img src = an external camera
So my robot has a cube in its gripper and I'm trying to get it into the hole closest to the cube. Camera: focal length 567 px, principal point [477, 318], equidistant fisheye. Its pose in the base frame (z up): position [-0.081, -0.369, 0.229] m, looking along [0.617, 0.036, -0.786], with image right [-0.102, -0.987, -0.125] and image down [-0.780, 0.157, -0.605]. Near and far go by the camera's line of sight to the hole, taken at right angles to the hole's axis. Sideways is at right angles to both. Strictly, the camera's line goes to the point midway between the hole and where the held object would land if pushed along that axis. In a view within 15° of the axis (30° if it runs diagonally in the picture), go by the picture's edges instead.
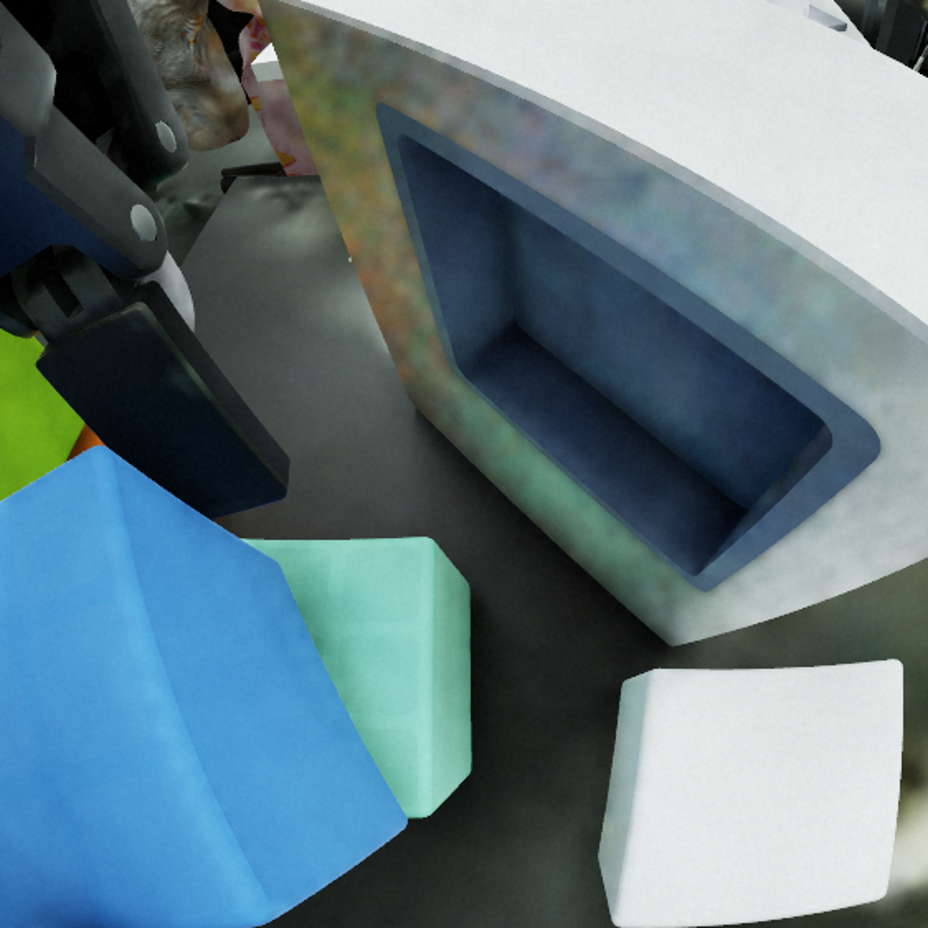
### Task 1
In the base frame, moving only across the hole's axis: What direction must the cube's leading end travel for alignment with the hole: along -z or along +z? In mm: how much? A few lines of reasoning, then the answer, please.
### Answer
Move toward the bottom of the picture ≈ -3.5 mm, along [-0.76, -0.56, -0.33]
Move to the far side ≈ -6.6 mm, along [0.27, 0.20, -0.94]
z: -3.5 × -0.33 + -6.6 × -0.94 = 7.4 mm
So: 7.4 mm +z

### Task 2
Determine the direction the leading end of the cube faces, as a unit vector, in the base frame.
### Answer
[0.40, -0.91, 0.00]

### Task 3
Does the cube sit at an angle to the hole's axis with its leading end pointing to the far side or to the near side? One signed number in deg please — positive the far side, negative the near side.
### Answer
-4

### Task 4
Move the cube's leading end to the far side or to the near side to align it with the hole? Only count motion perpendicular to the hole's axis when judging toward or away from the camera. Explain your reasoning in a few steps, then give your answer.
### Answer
Leading end at [271, 680], hole at [572, 391]
Gap along the axis ≈ 59.6 mm
Pushed straight in, it lands at [576, 419]
Its miss has a component of 16.2 px to the far side
Scale that way ≈ 2.47 px/mm
Offset = 16.2 / 2.47 = 6.6 mm
So: near side

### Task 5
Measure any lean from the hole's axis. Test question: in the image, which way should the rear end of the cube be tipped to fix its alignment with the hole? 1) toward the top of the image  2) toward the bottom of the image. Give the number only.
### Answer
2

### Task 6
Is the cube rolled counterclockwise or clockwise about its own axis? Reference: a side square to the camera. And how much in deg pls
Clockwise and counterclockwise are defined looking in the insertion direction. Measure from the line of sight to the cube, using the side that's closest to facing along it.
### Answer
12 deg counterclockwise

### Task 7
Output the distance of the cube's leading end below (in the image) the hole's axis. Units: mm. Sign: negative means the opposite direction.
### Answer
3.5

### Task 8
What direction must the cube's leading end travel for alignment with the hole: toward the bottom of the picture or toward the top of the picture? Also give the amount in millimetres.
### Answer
3.5 mm up

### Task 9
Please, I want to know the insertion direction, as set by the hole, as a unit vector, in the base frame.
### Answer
[0.59, -0.81, 0.00]
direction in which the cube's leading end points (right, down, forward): [0.86, -0.46, 0.21]
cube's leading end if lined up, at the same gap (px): [242, 670]
